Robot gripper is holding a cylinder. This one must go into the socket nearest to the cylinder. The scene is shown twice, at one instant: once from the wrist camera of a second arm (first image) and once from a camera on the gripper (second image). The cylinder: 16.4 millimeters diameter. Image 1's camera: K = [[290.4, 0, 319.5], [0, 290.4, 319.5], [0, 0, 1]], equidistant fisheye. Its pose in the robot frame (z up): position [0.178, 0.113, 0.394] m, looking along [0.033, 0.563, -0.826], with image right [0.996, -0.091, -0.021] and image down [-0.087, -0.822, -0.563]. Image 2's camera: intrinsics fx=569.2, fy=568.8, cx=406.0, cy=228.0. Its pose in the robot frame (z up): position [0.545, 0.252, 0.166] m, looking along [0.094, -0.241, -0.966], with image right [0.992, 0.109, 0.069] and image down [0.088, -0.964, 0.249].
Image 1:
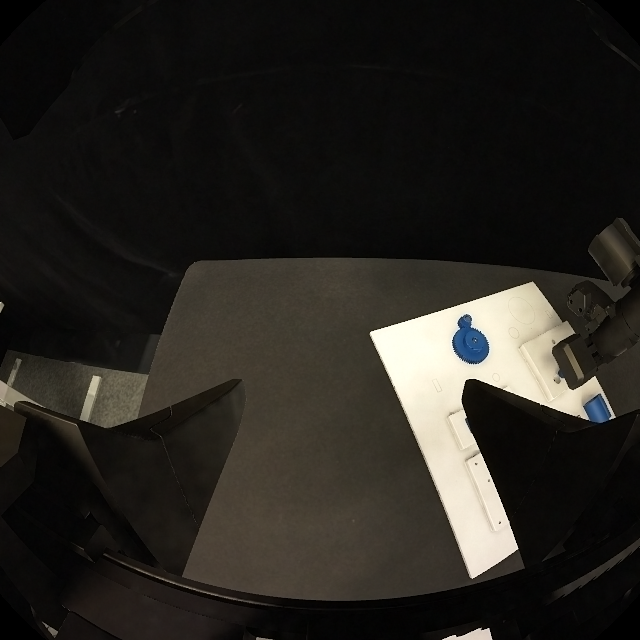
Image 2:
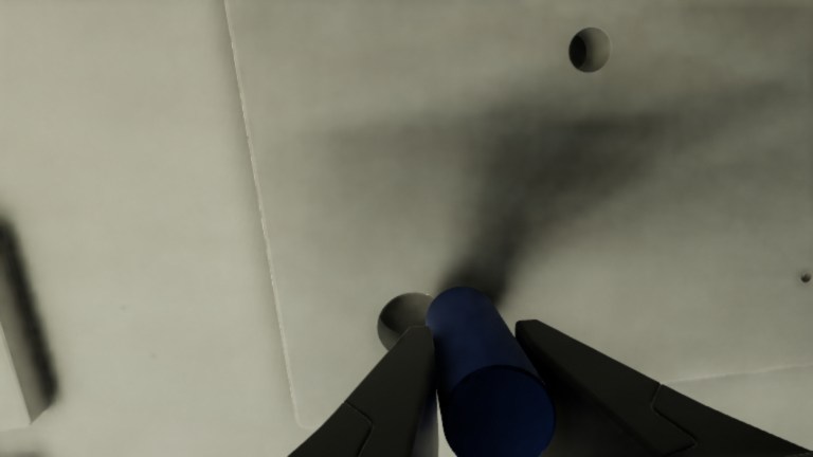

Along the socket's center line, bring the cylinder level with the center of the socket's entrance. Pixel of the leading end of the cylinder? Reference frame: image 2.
[458, 312]

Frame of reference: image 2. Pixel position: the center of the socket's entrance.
[413, 326]

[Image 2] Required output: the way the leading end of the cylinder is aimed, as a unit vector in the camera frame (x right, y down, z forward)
[-0.02, -0.13, 0.99]

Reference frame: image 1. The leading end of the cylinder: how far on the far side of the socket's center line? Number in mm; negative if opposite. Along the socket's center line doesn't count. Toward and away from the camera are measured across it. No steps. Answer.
11

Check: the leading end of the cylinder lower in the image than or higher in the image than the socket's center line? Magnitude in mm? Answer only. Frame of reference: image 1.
higher, 2 mm

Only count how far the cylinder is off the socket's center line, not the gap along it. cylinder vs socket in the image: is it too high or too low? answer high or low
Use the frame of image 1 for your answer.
high

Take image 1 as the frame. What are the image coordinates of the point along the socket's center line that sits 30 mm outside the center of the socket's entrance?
[568, 370]

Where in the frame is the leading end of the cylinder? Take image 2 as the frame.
[461, 321]

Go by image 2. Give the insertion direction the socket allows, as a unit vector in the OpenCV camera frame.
[-0.07, -0.25, 0.97]

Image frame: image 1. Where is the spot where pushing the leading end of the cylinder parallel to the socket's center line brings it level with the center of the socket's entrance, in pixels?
[559, 375]

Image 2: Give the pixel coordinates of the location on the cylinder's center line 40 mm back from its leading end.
[489, 394]

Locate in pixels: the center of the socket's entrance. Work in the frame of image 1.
[557, 379]

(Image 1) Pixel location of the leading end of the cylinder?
[561, 374]
